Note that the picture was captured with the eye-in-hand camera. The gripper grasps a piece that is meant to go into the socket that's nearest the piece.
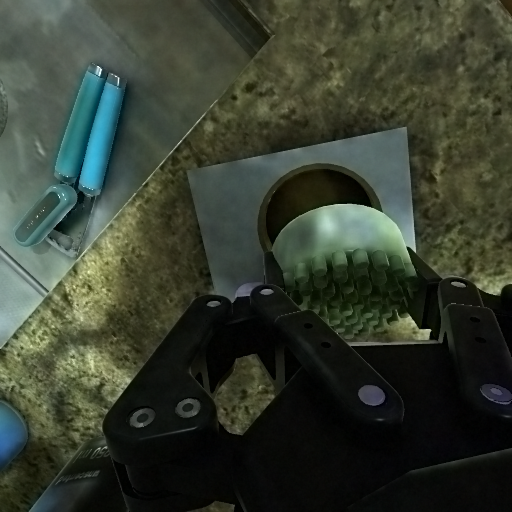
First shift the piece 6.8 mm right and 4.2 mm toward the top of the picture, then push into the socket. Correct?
No. That move goes the wrong way. Tilt the piece's tail end 8° left and 34° toward the top of the picture, pivoting on its leading end. Move the piece 6.8 mm left and 4.2 mm toward the top of the picture. Then guide it straight in.
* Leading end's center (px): [333, 246]
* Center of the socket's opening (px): [318, 227]
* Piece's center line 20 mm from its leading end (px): [340, 279]
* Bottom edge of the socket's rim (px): [315, 280]
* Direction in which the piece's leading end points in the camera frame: [-0.01, -0.78, 0.63]
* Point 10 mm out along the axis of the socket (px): [319, 231]
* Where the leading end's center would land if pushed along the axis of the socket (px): [330, 235]
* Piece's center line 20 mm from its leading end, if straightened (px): [336, 258]
